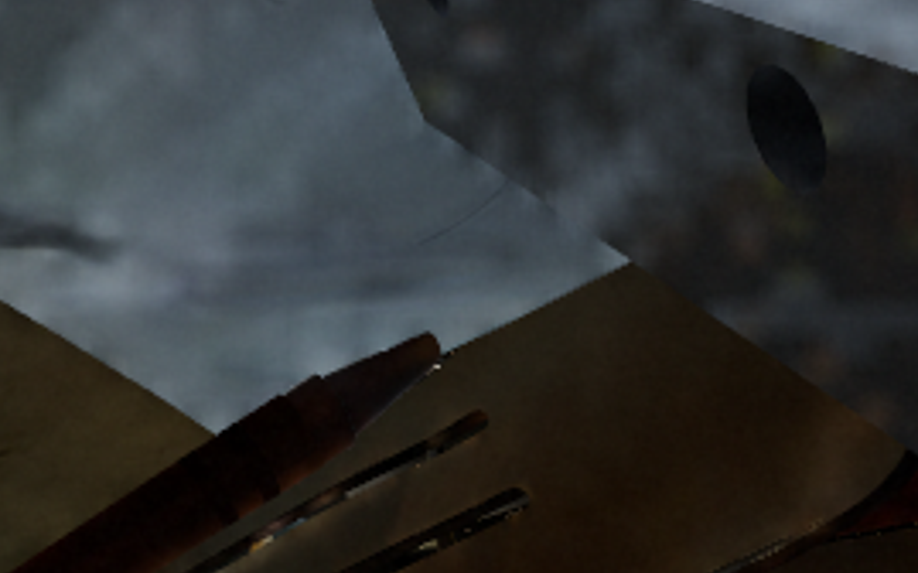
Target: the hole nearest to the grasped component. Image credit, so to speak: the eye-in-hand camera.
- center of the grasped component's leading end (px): [435, 345]
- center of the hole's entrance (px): [785, 131]
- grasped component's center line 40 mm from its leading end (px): [92, 566]
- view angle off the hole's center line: 68°
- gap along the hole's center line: 29 mm
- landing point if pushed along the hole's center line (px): [786, 129]
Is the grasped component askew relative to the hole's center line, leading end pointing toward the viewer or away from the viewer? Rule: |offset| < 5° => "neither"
away
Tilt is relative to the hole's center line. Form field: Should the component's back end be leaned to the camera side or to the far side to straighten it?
The back end should be leaned 13° to the far side.
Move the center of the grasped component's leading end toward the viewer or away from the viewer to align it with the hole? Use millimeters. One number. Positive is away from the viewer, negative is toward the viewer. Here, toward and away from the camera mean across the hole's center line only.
0
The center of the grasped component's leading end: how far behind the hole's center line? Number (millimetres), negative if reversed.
0
